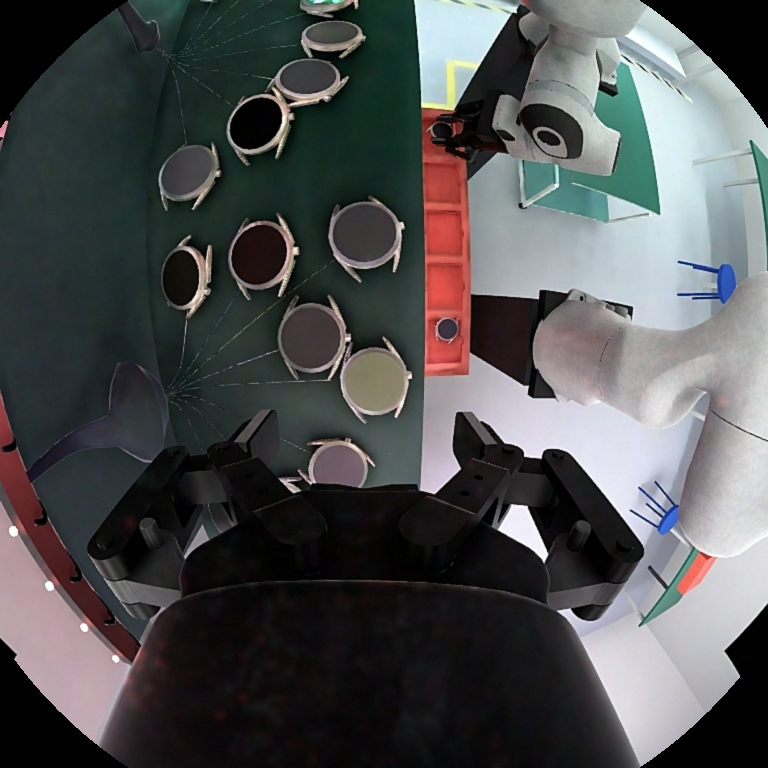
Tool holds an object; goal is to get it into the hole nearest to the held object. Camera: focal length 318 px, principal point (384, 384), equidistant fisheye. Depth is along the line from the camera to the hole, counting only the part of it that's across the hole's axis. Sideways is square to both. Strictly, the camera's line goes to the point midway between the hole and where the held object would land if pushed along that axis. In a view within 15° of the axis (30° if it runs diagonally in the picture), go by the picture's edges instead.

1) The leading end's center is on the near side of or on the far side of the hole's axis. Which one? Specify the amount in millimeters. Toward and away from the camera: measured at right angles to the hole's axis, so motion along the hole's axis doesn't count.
Can't tell exactly from this view: somewhere between 1 mm to the far side and 12 mm to the far side. A closer look or another angle would help.
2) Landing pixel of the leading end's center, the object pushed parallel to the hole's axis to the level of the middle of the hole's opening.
(440, 134)
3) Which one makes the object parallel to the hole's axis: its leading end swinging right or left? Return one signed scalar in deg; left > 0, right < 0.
-2
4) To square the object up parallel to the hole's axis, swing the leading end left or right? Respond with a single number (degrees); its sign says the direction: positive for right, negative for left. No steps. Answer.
2
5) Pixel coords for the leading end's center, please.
(441, 132)
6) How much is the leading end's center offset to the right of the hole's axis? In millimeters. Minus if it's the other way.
2
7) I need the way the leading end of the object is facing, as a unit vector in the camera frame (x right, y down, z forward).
[-0.10, -0.31, 0.94]
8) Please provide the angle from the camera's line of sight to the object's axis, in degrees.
31 degrees
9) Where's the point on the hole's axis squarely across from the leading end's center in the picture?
(439, 134)
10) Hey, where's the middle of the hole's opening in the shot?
(438, 135)
